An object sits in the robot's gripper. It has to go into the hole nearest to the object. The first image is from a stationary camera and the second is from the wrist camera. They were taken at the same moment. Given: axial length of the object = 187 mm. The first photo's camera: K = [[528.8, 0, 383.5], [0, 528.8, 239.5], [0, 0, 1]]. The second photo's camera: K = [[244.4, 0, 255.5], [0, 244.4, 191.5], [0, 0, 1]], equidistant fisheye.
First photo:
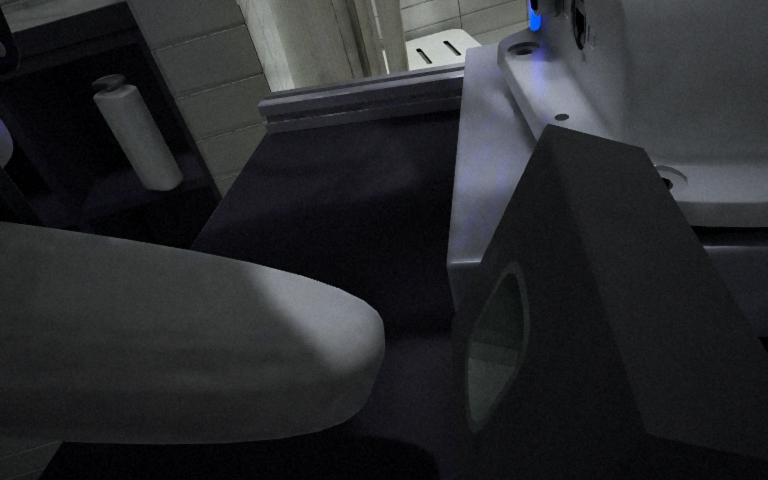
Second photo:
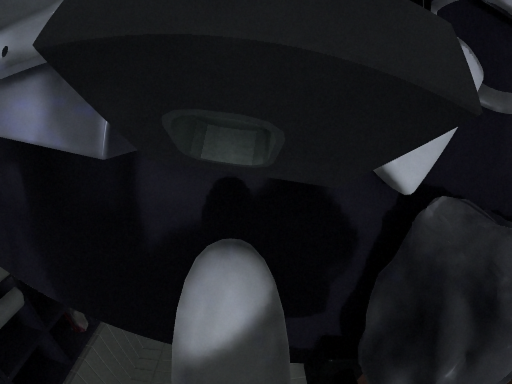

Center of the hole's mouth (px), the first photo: x=492, y=347
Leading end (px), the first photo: x=377, y=364
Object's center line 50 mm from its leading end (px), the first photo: x=174, y=343
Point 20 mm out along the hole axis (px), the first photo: x=418, y=330
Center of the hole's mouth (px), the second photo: x=223, y=145
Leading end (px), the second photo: x=230, y=239
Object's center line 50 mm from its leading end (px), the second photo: x=231, y=372
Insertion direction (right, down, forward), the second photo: [0.13, -0.98, 0.18]
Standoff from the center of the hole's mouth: 28.3 mm
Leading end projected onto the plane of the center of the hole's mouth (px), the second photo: x=243, y=156
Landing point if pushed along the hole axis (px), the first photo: x=482, y=386

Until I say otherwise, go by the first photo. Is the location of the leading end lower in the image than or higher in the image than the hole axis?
Lower

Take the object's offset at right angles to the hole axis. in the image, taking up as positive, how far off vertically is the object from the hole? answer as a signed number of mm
-10.5 mm

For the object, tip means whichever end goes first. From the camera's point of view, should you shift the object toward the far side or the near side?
The near side

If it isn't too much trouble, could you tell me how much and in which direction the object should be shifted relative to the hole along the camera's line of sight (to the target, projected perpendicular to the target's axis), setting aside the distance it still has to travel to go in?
2.7 mm toward the camera

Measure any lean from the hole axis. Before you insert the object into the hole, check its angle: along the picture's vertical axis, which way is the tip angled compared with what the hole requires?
Up

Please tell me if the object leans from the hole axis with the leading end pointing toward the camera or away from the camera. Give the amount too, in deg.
Away, 4°

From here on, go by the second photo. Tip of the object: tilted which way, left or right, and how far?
7° to the left

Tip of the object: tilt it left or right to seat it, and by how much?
Right by 7°
